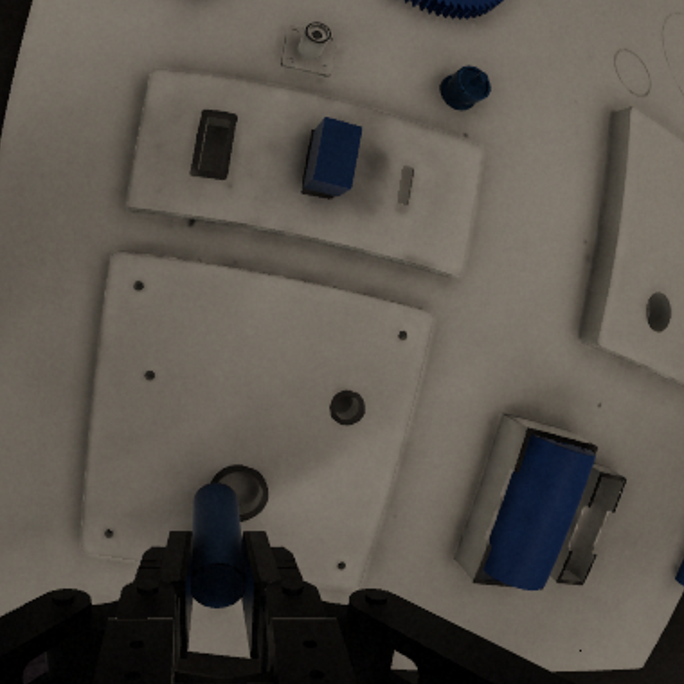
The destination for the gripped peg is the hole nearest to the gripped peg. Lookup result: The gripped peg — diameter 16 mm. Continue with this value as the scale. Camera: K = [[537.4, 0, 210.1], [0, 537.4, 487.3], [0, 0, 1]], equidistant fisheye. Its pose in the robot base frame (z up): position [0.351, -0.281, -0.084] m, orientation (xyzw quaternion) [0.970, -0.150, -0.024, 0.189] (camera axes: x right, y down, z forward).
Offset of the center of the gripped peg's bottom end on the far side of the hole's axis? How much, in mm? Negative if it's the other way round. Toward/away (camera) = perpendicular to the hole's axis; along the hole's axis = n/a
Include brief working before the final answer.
Leading end at (215, 501), hole at (238, 494)
Gap along the axis ≈ 1.3 mm
Pushed straight in, it lands at (215, 500)
Its miss has a component of 3.9 px to the far side
Scale that way ≈ 2.56 px/mm
Offset = 3.9 / 2.56 = 1.5 mm
=> 1.5
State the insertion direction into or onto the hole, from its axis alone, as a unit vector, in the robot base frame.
[0.00, 0.00, -1.00]
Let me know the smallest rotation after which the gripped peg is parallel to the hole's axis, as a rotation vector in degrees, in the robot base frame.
[-5, 2, 0]
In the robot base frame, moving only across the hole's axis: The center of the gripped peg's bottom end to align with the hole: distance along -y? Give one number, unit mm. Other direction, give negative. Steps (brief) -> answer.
Move right ≈ 8.4 mm, along [0.98, -0.20, 0.00]
Move to the far side ≈ -1.5 mm, along [-0.20, -0.98, 0.00]
y: 8.4 × -0.2 + -1.5 × -0.98 = -0.2 mm
=> 0.2
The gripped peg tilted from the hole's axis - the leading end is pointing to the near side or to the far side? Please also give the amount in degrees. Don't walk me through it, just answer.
near side, 5°
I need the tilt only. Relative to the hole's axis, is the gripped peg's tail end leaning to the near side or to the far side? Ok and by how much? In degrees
far side, 5°
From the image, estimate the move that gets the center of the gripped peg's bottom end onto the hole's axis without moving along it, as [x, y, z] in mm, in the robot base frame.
[8.5, -0.2, 0.0]
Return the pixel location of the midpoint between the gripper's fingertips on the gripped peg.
(217, 570)
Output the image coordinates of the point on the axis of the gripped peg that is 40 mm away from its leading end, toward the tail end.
(217, 566)
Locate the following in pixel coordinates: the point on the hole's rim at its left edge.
(214, 496)
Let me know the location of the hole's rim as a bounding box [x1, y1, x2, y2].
[214, 471, 262, 515]
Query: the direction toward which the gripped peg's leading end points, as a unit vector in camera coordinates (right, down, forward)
[0.00, -0.45, 0.89]
